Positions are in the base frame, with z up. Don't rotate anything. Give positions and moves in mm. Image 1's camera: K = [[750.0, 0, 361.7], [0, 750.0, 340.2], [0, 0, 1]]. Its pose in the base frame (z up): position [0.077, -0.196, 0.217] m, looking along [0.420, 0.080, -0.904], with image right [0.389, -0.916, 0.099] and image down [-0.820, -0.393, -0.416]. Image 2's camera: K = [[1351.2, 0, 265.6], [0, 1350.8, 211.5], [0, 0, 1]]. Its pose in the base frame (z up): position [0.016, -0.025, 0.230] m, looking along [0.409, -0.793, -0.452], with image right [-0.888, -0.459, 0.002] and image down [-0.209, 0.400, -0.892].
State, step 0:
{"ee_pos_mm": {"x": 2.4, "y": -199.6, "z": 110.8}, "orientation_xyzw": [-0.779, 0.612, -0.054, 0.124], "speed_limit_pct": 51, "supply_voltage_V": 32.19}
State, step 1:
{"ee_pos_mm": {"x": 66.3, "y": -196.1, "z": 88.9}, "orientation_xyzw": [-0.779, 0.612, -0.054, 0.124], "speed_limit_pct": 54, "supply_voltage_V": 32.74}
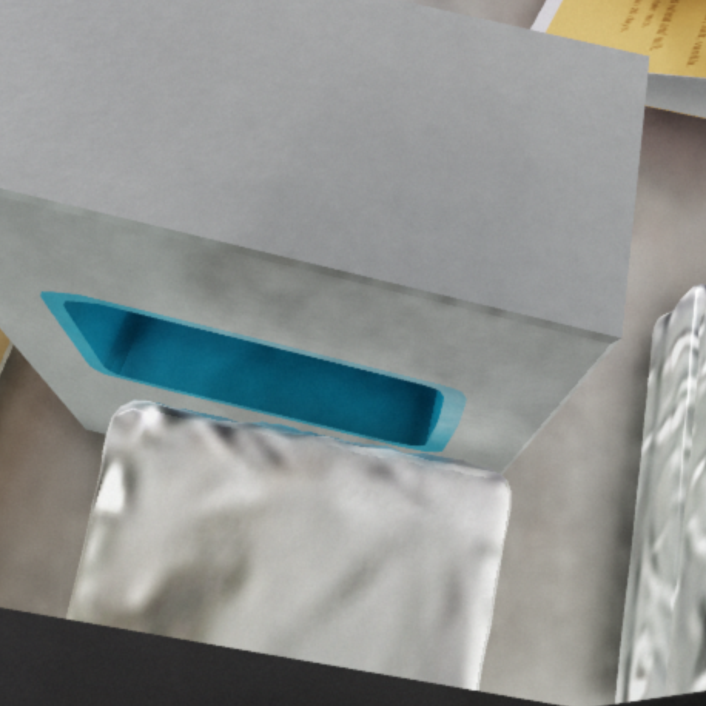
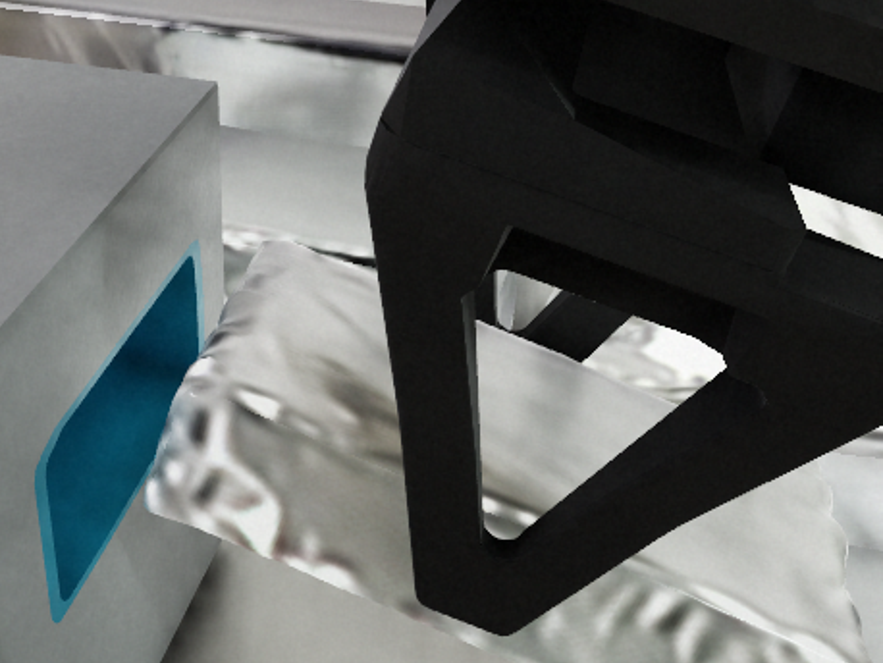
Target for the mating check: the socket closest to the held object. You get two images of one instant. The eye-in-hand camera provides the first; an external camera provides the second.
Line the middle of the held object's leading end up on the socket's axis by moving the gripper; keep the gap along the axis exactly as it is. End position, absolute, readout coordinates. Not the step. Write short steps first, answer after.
Now at {"x": 66.3, "y": -196.1, "z": 88.9}
Move by {"x": -1.9, "y": 11.7, "z": -5.7}
x: 66.3 - 1.9 = 64.4
y: -196.1 + 11.7 = -184.4
z: 88.9 - 5.7 = 83.2
Answer: {"x": 64.4, "y": -184.4, "z": 83.2}
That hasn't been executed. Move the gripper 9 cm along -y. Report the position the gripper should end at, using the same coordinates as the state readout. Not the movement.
{"x": 66.3, "y": -286.1, "z": 88.9}
